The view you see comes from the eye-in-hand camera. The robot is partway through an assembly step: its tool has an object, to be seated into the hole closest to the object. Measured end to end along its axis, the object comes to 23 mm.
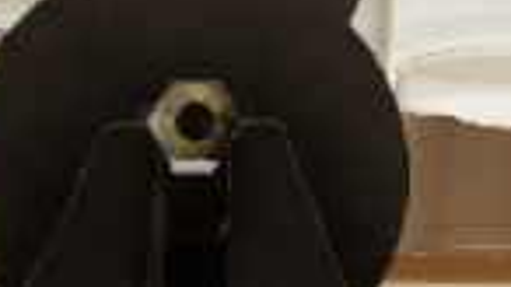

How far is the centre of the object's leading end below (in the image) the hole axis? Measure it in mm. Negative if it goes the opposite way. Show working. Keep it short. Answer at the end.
Leading end at (191, 140), hole at (186, 173)
Gap along the axis ≈ 4.1 mm
Pushed straight in, it lands at (191, 144)
Its miss has a component of 29.1 px toward the top of the picture
Scale that way ≈ 11.4 px/mm
Offset = 29.1 / 11.4 = 2.6 mm
Answer: -2.6
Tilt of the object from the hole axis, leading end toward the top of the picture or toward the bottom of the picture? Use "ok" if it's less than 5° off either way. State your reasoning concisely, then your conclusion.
Leading end at (191, 140)
20 mm back along its center line: (194, 124)
If it were straight, that would be at (194, 120)
The difference has a component of 3.7 px toward the bottom of the picture
At about 14.08 px/mm, that's 3.7 / 14.08 = 0.3 mm
Its rear end leans asin(0.3 / 20) = 1° that way, so its leading end points toward the top of the picture
Answer: ok
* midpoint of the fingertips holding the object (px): (206, 134)
